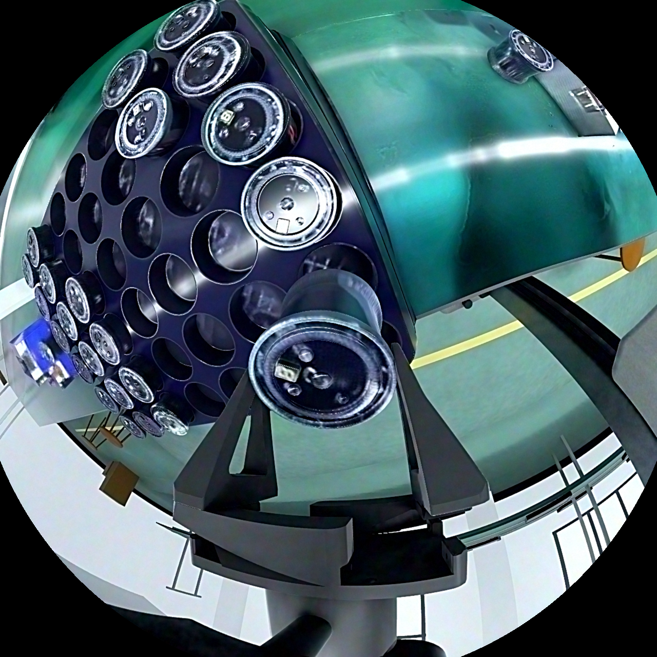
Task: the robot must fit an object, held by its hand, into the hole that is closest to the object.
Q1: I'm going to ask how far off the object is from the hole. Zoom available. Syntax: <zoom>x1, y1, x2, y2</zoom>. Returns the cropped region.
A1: <zoom>230, 250, 440, 460</zoom>
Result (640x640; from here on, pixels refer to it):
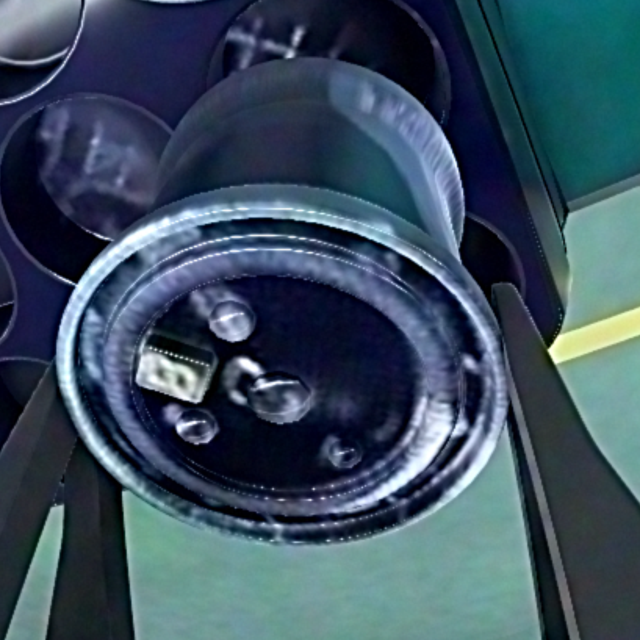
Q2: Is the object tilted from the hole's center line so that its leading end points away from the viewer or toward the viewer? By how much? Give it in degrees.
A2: 0°
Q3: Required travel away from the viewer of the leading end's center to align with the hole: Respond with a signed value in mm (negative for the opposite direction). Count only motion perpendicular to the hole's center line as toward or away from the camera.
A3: -5.4
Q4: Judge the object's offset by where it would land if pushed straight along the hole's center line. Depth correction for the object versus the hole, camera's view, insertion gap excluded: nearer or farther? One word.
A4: nearer
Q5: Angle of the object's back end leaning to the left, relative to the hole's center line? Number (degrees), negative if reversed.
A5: 1
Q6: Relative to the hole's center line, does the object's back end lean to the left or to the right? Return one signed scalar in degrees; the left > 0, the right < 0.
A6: 1
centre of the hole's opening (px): (323, 99)
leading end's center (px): (309, 199)
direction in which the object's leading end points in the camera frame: [0.08, -0.50, 0.86]
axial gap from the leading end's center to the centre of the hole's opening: 56.2 mm
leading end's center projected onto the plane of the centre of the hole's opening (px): (319, 116)
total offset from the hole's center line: 5.4 mm
